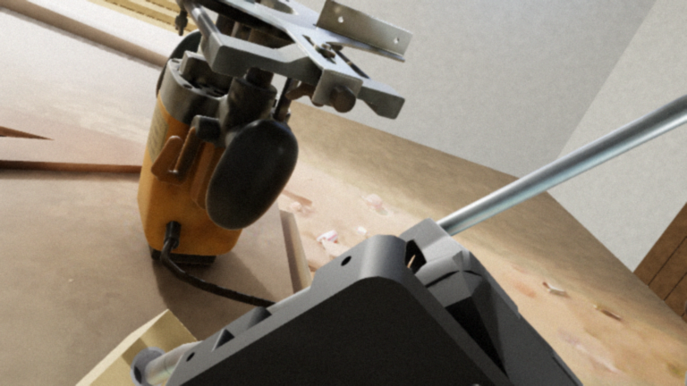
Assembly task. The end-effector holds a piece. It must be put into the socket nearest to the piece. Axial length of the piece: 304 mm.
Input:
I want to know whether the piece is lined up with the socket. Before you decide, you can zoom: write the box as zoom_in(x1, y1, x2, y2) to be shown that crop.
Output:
zoom_in(100, 286, 200, 386)
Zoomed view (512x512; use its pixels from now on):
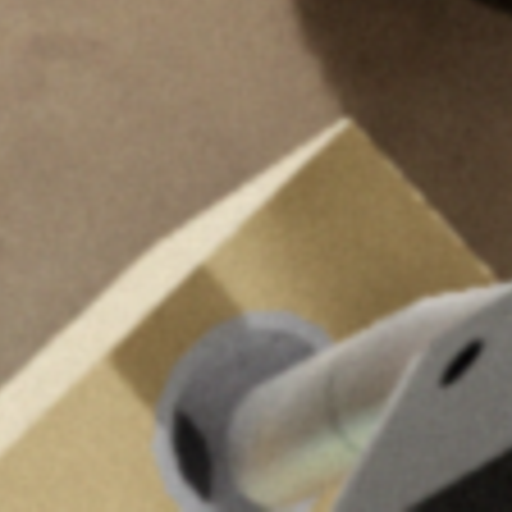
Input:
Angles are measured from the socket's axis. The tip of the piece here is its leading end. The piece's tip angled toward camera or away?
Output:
toward
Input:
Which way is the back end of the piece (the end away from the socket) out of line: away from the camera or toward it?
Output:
Away from the camera
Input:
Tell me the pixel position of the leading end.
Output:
[282, 442]
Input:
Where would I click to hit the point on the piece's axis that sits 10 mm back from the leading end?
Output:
[332, 416]
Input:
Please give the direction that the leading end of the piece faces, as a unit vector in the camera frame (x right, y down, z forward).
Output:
[-0.73, 0.46, 0.52]
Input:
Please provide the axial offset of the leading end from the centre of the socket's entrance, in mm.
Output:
3.4 mm
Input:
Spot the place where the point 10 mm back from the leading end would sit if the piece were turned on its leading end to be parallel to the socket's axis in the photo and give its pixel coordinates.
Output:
[324, 420]
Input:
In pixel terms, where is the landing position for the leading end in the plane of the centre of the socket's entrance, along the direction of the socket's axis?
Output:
[269, 449]
